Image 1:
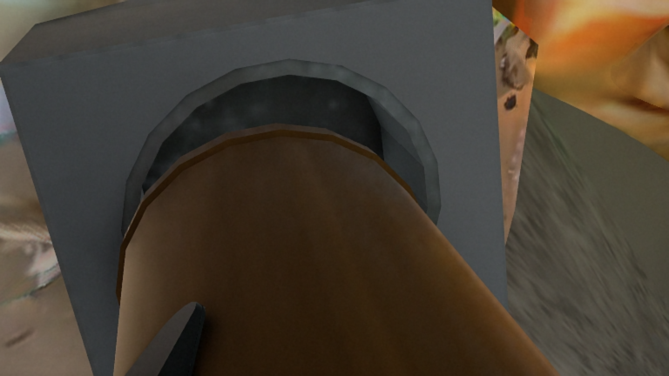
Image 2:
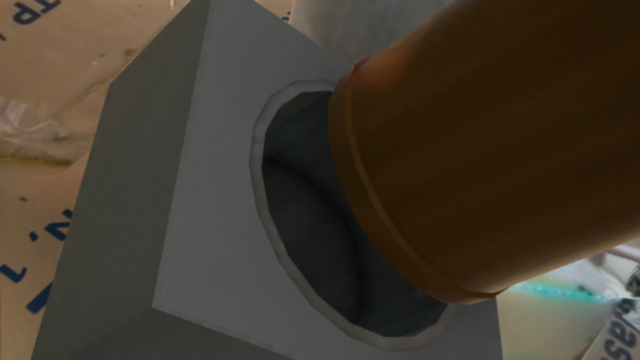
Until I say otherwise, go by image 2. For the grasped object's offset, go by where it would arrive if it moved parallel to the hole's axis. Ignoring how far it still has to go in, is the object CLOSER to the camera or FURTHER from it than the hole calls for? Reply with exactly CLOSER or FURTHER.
FURTHER
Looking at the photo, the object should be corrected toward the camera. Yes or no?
Yes
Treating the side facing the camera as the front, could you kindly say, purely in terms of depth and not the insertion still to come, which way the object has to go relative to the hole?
Toward the front
